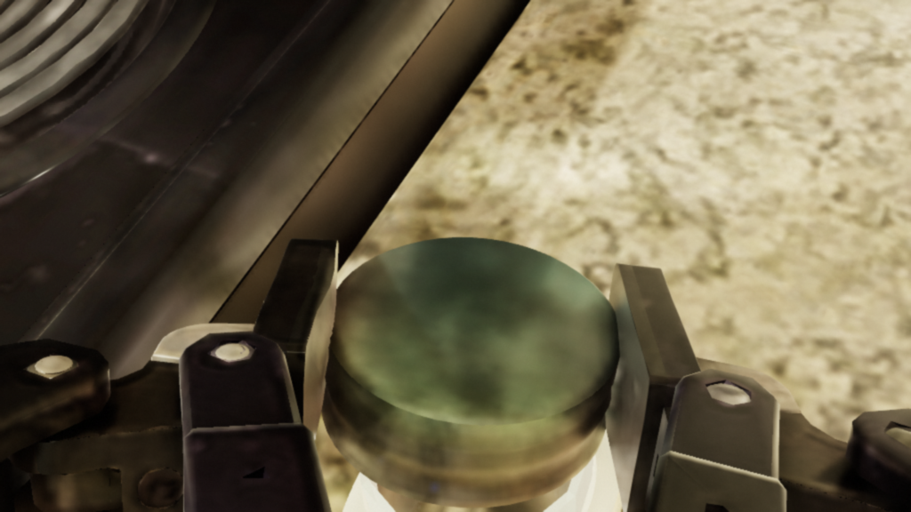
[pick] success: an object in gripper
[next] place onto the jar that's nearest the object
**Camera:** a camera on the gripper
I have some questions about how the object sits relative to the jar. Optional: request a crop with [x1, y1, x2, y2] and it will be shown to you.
[210, 32, 690, 512]
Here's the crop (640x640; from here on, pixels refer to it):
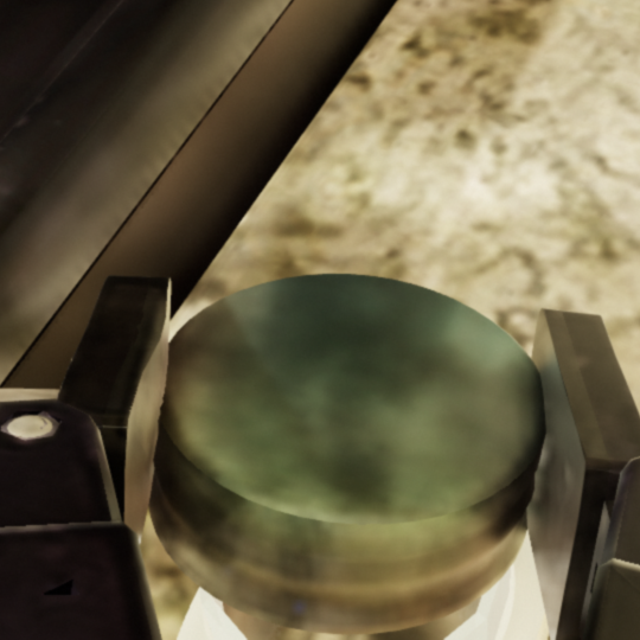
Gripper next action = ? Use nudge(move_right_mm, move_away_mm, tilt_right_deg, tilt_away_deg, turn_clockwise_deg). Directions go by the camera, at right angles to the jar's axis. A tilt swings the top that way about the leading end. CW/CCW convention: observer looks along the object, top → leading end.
nudge(0.2, 0.0, -11, -15, 0)
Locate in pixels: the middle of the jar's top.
(349, 537)
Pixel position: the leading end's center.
(339, 487)
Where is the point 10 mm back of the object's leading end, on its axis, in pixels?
(346, 421)
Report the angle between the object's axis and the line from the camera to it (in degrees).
48
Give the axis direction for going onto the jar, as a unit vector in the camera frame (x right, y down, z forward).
[0.09, 0.63, 0.77]
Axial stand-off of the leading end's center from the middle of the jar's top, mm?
11.7 mm
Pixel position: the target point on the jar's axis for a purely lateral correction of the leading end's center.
(341, 487)
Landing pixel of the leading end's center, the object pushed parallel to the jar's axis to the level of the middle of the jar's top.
(347, 537)
